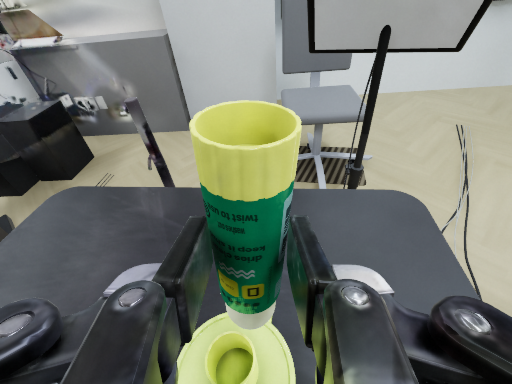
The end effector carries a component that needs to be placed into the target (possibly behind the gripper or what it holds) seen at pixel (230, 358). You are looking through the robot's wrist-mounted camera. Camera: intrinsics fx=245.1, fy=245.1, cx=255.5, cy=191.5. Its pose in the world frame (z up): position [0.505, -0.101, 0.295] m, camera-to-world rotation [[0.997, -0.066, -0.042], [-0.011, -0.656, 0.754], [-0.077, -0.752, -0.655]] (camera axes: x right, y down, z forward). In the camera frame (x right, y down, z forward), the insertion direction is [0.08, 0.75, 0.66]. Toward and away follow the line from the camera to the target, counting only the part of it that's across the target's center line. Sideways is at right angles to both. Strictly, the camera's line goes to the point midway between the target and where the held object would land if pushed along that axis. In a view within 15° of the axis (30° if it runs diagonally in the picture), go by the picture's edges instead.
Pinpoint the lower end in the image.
(250, 306)
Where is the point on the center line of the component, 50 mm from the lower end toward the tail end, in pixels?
(249, 252)
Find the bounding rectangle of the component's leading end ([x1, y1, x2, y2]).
[228, 285, 272, 330]
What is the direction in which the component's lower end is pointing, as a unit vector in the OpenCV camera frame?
[0.00, 0.76, 0.65]
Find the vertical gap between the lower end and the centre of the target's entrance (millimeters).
32.2 mm
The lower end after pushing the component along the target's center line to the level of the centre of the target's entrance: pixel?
(255, 328)
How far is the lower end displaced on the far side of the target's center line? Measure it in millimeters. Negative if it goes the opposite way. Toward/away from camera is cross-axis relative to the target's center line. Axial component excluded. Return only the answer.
9.5
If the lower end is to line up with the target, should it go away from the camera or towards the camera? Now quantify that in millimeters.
Towards, 9.5 mm
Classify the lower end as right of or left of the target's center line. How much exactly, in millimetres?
Right, 20.0 mm
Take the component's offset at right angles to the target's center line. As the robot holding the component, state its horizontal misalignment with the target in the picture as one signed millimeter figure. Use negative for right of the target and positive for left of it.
-20.0 mm
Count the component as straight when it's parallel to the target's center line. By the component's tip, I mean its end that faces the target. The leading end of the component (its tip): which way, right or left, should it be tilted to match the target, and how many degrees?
Right, 4.4°
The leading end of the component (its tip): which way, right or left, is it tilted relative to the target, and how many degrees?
Left, 4.4°
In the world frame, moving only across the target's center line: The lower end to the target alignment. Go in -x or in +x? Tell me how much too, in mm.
-x, 15.2 mm
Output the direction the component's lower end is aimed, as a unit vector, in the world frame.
[-0.08, -0.01, -1.00]
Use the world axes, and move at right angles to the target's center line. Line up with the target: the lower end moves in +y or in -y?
-y
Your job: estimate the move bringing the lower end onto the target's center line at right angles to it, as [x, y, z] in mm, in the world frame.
[-15.2, -16.0, 0.0]
